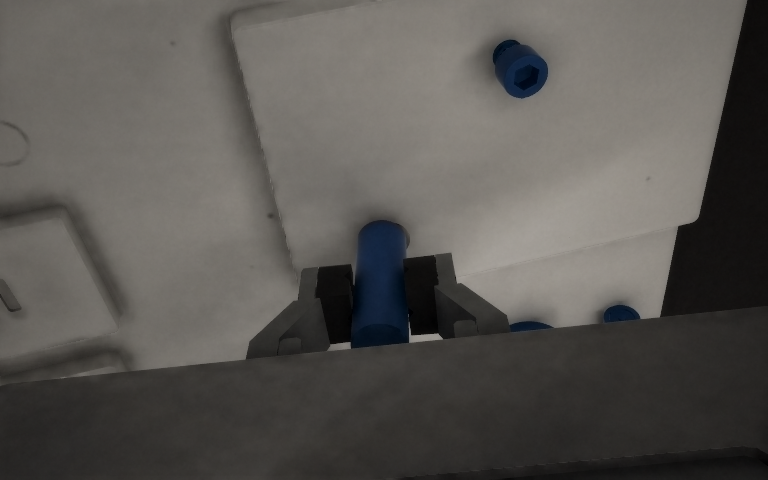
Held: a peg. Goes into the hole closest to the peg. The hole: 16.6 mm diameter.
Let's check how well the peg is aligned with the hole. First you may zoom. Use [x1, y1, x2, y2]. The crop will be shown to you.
[290, 160, 510, 380]
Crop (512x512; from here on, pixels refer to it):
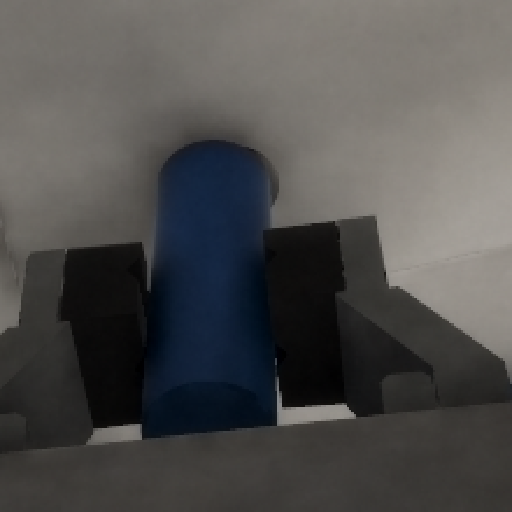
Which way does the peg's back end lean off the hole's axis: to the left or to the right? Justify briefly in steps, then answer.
Leading end at x=213, y=184
30 mm back along its center line: x=212, y=321
If it were straight, that would be at x=262, y=326
The difference has a component of 45.9 px to the left
At about 7.85 px/mm, that's 45.9 / 7.85 = 5.8 mm
Its back end leans asin(5.8 / 30) = 11° that way, so its leading end points to the right
So: Left
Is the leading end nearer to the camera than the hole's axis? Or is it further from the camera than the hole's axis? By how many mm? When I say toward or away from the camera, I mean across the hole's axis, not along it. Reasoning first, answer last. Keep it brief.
Leading end at x=213, y=184, hole at x=222, y=193
Gap along the axis ≈ 3.5 mm
Pushed straight in, it lands at x=208, y=170
Its miss has a component of 26.5 px nearer to the camera
Scale that way ≈ 5.33 px/mm
Offset = 26.5 / 5.33 = 5.0 mm
So: 5.0 mm nearer
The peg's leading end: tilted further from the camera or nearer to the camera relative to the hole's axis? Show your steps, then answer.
If it were straight, the peg would be seen about 40° from end-on
It's seen about 35° from end-on
Its back end leans 40 - 35 = 5° nearer to the camera, so its leading end points further from the camera
So: Further
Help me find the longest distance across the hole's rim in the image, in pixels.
115
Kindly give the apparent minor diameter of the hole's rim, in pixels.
88
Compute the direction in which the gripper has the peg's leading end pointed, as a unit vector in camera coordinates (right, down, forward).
[0.01, -0.58, 0.82]
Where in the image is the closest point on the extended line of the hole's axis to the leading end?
x=227, y=207
